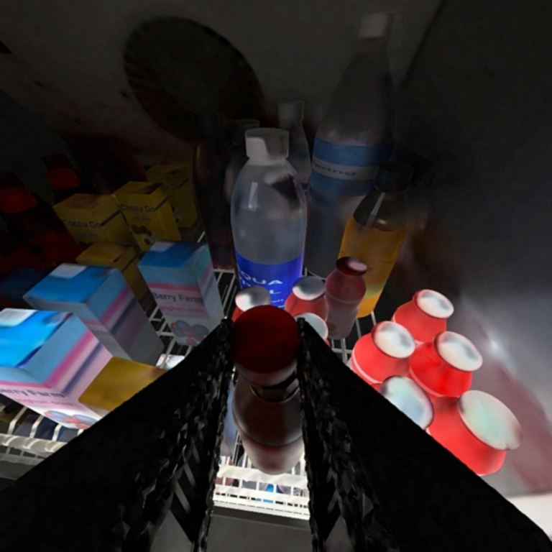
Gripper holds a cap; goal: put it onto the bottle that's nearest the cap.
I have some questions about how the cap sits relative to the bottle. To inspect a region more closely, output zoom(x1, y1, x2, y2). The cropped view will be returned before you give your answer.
zoom(210, 280, 330, 400)
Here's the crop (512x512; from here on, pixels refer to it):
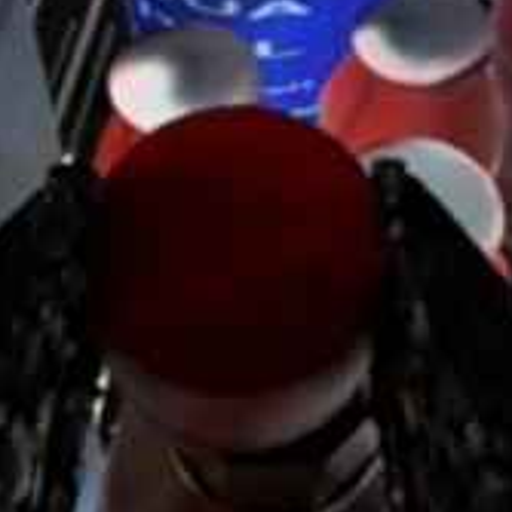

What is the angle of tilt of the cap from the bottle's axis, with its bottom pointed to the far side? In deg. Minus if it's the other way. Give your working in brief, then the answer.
If it were straight, the cap would be seen about 30° from end-on
It's seen about 20° from end-on
Its upper end leans 30 - 20 = 10° to the near side, so its bottom points to the far side
Answer: 10

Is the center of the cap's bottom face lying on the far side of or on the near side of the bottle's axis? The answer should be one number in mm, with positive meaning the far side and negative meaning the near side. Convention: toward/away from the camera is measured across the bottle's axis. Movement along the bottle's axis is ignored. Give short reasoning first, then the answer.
Bottom at [238, 294], bottle at [275, 355]
Gap along the axis ≈ 8.2 mm
Pushed straight on, it lands at [240, 332]
Its miss has a component of 24.0 px to the far side
Scale that way ≈ 8.53 px/mm
Offset = 24.0 / 8.53 = 2.8 mm
Answer: 2.8

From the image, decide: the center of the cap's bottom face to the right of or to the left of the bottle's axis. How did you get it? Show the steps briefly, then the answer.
Bottom at [238, 294], bottle at [275, 355]
Gap along the axis ≈ 8.2 mm
Pushed straight on, it lands at [240, 332]
Its miss has a component of 34.8 px left
Scale that way ≈ 9.03 px/mm
Offset = 34.8 / 9.03 = 3.9 mm
Answer: Left

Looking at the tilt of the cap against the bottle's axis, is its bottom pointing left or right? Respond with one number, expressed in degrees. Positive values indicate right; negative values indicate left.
-1

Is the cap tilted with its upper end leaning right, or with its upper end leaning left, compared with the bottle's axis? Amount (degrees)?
Right, 1 degree
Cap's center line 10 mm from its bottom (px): [237, 258]
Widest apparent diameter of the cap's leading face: 293 px
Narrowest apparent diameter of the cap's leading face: 286 px
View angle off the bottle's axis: 27 degrees
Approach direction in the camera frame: [-0.01, 0.74, 0.68]
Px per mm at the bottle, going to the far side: 8.7
